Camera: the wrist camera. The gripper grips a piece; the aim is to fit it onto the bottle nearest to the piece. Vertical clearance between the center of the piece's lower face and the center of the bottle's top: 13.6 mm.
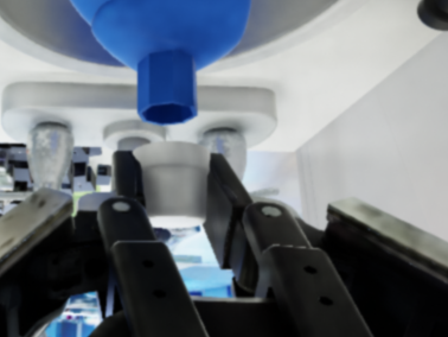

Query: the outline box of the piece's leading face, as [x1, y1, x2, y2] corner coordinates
[131, 140, 209, 165]
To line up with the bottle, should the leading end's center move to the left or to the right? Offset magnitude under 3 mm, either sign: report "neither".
neither
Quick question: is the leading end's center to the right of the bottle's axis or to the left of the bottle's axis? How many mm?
Right, 1 mm
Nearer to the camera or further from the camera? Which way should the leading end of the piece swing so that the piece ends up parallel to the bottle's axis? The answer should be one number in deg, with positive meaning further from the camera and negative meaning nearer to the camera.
1
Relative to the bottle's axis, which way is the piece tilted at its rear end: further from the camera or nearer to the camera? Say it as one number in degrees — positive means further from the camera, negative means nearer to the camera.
1
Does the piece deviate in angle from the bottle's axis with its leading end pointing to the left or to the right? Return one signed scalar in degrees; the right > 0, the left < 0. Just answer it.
0
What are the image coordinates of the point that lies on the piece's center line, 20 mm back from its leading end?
[171, 213]
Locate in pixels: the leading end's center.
[169, 154]
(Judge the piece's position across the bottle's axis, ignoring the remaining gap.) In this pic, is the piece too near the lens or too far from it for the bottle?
Too far
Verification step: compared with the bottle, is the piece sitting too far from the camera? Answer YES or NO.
YES
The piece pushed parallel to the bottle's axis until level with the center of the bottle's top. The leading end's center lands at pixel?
[169, 116]
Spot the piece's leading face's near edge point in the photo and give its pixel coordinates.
[169, 140]
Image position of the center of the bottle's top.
[167, 114]
